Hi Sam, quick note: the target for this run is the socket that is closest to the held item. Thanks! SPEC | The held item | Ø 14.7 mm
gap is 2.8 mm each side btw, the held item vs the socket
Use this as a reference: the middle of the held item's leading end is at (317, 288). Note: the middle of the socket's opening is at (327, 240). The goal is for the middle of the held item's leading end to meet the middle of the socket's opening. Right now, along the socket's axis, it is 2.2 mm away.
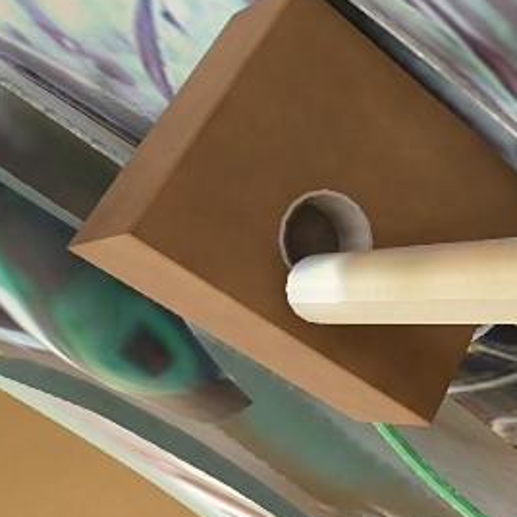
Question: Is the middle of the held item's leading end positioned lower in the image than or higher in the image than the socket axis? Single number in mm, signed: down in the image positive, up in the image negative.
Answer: 10.2
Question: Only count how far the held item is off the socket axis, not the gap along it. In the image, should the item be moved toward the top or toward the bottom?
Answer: Top
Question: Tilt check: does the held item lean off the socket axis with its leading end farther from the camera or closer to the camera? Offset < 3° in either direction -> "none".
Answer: none
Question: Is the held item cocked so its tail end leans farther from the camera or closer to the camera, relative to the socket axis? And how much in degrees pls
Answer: Farther, 1°
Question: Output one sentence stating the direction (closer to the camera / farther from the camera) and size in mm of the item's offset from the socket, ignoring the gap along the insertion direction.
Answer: The item is 5.4 mm closer to the camera.
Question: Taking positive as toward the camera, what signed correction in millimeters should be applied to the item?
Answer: -5.4 mm
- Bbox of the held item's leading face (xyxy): [284, 254, 348, 323]
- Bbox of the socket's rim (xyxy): [283, 194, 368, 285]
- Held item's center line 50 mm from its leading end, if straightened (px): (452, 274)
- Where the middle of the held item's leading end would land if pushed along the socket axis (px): (312, 289)
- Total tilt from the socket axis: 2°
